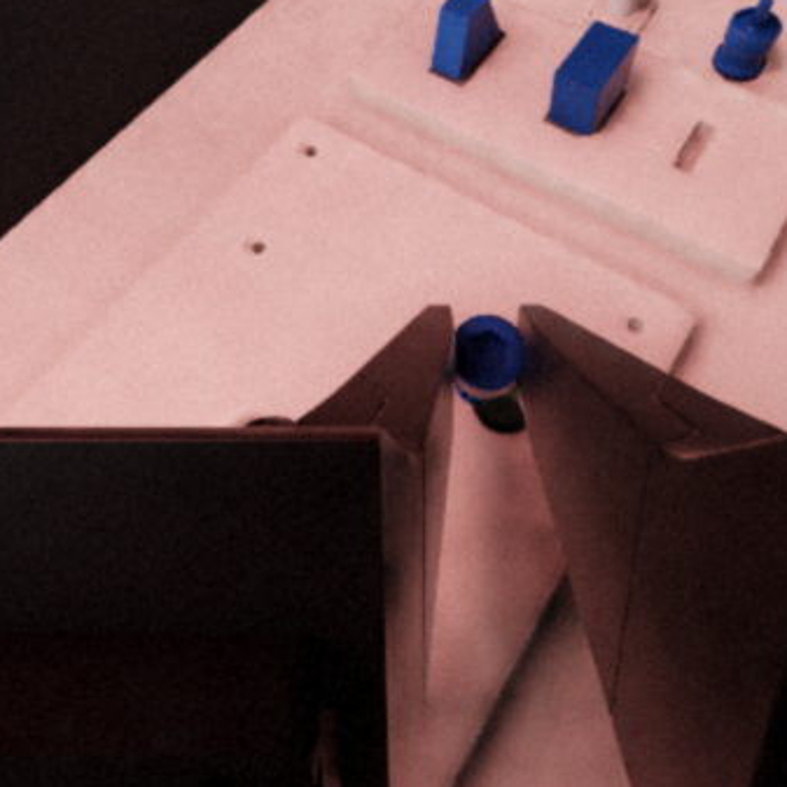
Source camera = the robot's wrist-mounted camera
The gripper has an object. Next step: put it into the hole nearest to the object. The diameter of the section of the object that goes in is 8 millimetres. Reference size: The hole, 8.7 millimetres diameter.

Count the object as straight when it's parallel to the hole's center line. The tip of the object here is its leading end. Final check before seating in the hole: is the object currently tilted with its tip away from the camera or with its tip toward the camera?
It is tilted with its tip 7° away from the camera.
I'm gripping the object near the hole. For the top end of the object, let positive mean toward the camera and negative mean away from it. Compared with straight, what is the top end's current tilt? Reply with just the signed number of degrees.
7
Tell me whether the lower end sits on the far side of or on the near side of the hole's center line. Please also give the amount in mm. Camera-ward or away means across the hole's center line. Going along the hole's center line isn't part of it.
Far side, 2.4 mm
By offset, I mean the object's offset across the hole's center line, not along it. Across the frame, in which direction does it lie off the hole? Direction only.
left
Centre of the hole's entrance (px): [504, 401]
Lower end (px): [474, 384]
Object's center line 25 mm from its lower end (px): [486, 355]
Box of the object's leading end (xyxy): [454, 364, 494, 404]
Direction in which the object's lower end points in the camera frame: [0.00, 0.38, 0.92]
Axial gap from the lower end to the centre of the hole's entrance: 2.4 mm
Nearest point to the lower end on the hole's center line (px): [504, 398]
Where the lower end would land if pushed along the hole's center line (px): [474, 387]
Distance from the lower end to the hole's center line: 6.5 mm
